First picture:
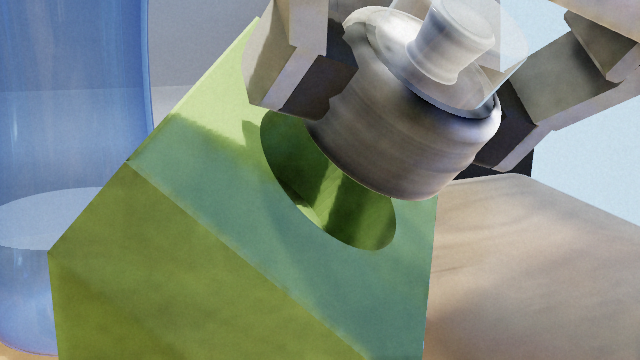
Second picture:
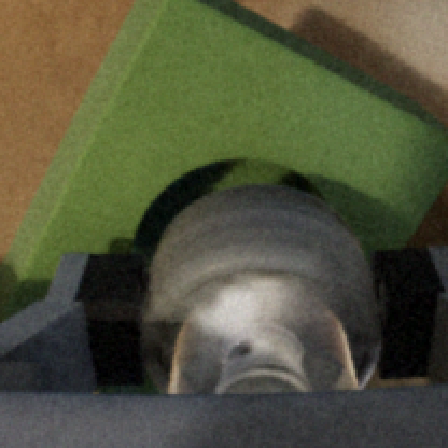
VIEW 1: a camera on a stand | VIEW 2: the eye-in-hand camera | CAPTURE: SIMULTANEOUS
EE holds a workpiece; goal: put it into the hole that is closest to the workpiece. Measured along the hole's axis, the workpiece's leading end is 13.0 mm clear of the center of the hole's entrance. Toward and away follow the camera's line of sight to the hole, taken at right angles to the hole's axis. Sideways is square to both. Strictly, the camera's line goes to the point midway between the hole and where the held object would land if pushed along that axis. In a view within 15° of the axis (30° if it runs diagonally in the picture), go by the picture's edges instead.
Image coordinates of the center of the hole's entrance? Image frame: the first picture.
(331, 174)
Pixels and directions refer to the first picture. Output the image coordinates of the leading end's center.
(372, 135)
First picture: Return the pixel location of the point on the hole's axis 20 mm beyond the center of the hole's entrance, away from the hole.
(390, 120)
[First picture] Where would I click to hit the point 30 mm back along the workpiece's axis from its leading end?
(450, 36)
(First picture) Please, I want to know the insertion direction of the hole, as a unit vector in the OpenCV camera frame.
[-0.65, 0.59, 0.48]
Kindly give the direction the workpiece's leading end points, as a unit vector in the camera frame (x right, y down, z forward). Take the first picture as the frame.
[-0.49, 0.64, 0.59]
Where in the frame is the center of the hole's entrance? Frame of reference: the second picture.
(236, 253)
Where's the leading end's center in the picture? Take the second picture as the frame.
(258, 277)
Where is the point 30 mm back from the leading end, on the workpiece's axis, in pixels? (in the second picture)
(262, 381)
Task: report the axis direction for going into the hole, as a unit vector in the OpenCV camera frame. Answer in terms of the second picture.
[-0.25, -0.35, 0.90]
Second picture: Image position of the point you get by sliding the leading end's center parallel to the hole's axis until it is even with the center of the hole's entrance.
(245, 242)
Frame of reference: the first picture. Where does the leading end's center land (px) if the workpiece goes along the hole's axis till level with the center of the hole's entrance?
(334, 170)
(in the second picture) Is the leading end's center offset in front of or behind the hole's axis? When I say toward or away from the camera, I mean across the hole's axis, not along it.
In front
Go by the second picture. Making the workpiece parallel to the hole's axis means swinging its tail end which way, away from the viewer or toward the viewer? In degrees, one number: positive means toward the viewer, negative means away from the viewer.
-4
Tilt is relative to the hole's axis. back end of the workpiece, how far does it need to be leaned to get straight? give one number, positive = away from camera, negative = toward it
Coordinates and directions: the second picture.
+4°
